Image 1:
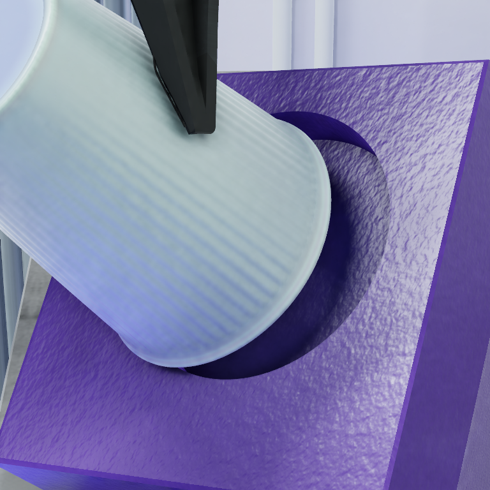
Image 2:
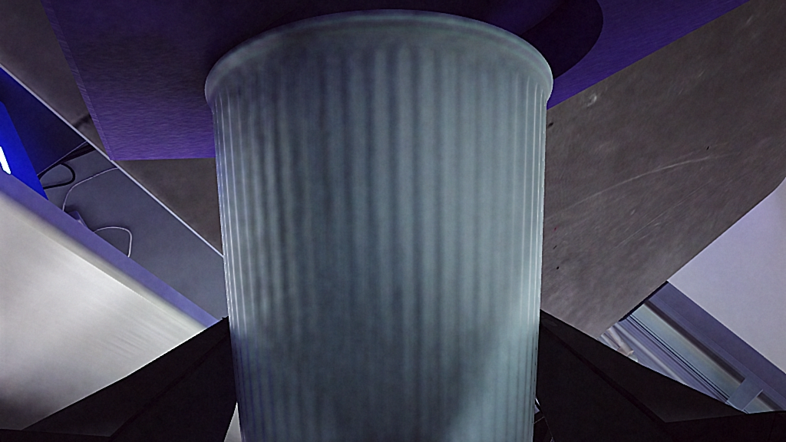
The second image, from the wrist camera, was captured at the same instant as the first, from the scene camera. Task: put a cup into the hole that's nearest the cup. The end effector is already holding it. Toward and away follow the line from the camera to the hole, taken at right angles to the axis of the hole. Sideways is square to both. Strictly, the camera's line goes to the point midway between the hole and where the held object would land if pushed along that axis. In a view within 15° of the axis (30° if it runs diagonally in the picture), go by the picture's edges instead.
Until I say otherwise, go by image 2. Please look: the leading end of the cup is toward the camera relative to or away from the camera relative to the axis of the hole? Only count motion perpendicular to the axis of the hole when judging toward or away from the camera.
Toward
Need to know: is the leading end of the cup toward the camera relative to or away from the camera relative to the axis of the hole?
Toward
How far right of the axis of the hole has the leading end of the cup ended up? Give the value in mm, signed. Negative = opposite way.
-10
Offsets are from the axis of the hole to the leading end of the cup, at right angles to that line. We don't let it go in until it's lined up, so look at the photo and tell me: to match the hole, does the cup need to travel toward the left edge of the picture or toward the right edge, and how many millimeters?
Toward the right edge, 10 mm
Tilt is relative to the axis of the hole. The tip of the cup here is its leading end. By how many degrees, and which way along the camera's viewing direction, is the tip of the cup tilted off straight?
4° away from the camera
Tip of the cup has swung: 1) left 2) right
2
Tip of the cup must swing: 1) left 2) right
1
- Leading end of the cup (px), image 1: (216, 240)
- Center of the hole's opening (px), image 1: (255, 240)
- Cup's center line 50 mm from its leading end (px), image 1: (111, 160)
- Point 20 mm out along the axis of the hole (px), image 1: (222, 210)
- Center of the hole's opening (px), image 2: (414, 72)
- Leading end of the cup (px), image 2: (378, 100)
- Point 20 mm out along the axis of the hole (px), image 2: (425, 149)
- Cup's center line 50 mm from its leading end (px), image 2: (383, 302)
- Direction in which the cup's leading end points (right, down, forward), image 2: [-0.03, -0.98, 0.17]
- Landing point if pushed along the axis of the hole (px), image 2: (375, 76)
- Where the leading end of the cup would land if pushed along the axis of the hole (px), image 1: (227, 249)
